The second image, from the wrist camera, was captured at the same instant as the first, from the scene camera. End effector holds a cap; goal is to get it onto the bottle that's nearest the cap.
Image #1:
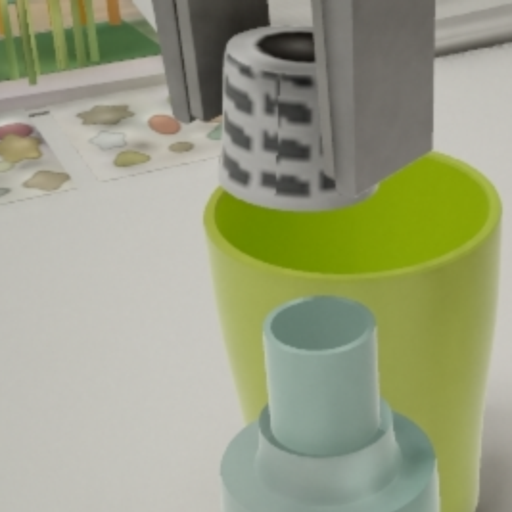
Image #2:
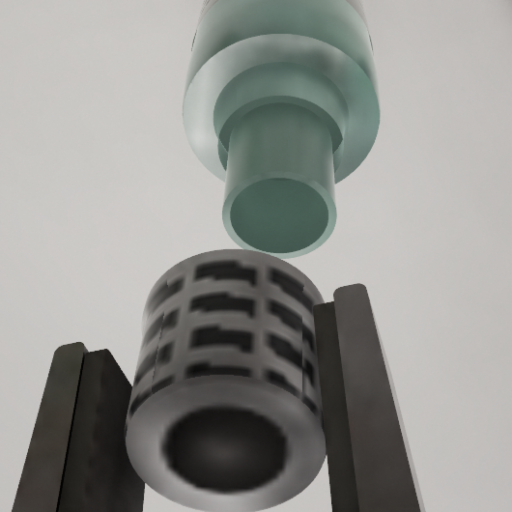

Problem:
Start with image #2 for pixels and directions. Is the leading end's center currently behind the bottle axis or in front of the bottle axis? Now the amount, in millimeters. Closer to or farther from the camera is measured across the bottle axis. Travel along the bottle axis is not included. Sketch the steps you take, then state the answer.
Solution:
Image #2: leading end at [235, 323], bottle at [279, 216]
Image #1: leading end at [298, 178], bottle at [319, 324]
Let g be the gap along the axis, d the offset away from image #2's camera, and s the offset to the right in image #2
s ≈ -6.2 mm
In image #2 it looks 15.8 mm out along the axis: 0.65 g + 0.76 d + 0.03 s = 15.8
In image #1 it looks 25.0 mm out along the axis: 0.85 g - 0.23 d - 0.47 s = 25.0
Solving: g = 25.7 mm, d = -1.0 mm
Final answer: 1.0 mm in front
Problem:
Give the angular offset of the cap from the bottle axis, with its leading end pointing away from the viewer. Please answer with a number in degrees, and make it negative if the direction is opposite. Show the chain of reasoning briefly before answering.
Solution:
If it were straight, the cap would be seen about 48° from end-on
It's seen about 42° from end-on
Its back end leans 48 - 42 = 6° toward the viewer, so its leading end points away from the viewer
Final answer: 6
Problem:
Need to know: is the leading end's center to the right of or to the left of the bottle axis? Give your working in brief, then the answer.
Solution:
Leading end at [235, 323], bottle at [279, 216]
Gap along the axis ≈ 25.7 mm
Pushed straight on, it lands at [243, 211]
Its miss has a component of 35.7 px to the left
Scale that way ≈ 5.75 px/mm
Offset = 35.7 / 5.75 = 6.2 mm
Final answer: Left
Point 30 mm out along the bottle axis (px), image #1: [309, 170]
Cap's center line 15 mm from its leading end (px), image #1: [301, 94]
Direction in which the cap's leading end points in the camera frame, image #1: [-0.07, 0.87, 0.50]
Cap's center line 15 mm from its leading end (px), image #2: [229, 400]
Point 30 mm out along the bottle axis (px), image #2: [277, 352]
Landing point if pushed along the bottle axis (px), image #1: [307, 307]
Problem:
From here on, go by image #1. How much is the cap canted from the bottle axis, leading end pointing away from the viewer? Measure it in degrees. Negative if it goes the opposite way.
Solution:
-3
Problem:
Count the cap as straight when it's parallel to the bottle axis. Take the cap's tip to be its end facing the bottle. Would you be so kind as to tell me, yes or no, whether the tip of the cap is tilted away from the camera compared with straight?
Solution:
No
